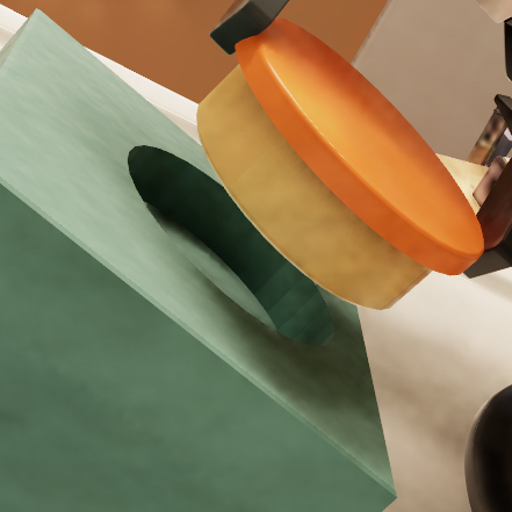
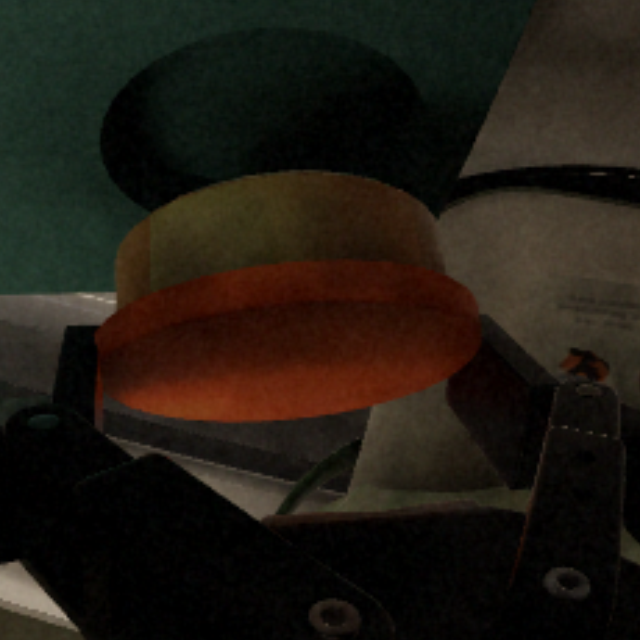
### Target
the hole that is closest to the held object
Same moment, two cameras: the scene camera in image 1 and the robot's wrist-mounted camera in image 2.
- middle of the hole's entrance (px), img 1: (233, 243)
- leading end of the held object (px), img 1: (294, 206)
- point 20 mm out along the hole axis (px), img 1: (286, 188)
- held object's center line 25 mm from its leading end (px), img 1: (366, 138)
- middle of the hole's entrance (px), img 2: (264, 147)
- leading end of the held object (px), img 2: (277, 251)
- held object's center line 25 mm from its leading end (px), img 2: (288, 364)
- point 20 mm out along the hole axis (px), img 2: (273, 226)
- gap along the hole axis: 20.2 mm
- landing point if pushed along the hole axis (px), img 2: (269, 174)
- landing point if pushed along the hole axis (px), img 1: (239, 262)
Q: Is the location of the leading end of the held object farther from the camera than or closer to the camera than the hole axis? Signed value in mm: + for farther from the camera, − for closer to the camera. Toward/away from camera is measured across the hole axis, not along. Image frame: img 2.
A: 10.0
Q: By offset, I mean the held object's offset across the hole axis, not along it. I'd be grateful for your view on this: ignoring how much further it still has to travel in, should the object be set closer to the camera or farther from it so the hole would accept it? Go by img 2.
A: closer
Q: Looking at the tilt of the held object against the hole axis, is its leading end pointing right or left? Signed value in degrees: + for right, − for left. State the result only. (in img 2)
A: -1
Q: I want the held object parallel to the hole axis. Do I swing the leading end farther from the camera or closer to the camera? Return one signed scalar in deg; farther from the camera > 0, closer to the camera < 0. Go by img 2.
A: 5
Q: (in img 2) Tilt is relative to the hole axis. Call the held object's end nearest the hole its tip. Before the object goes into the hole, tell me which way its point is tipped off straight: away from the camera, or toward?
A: Toward
